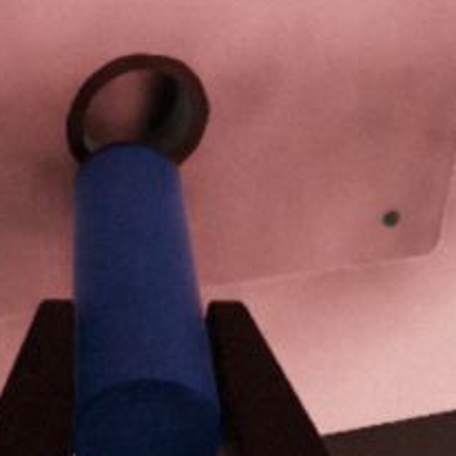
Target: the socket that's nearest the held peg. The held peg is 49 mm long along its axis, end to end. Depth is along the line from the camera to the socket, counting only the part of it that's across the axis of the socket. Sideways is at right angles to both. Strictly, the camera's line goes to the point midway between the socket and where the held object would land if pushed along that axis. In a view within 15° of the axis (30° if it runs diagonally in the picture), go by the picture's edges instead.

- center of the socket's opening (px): [139, 121]
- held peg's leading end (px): [127, 185]
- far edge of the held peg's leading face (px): [149, 226]
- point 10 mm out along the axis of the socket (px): [159, 156]
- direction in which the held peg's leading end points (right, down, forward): [-0.02, -0.42, 0.91]
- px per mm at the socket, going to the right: 6.8
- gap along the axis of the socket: 3.1 mm
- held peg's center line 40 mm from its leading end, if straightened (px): [223, 371]
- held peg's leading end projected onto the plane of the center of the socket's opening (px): [122, 174]
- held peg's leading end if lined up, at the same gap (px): [145, 131]
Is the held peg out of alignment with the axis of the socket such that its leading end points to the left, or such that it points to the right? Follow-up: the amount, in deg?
right, 12 degrees
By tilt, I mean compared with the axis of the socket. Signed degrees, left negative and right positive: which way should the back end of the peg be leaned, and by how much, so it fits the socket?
+12°
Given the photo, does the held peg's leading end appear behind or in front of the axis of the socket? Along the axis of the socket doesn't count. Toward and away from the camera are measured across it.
behind
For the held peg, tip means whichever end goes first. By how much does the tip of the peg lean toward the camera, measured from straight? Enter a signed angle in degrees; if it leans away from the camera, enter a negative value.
-7°
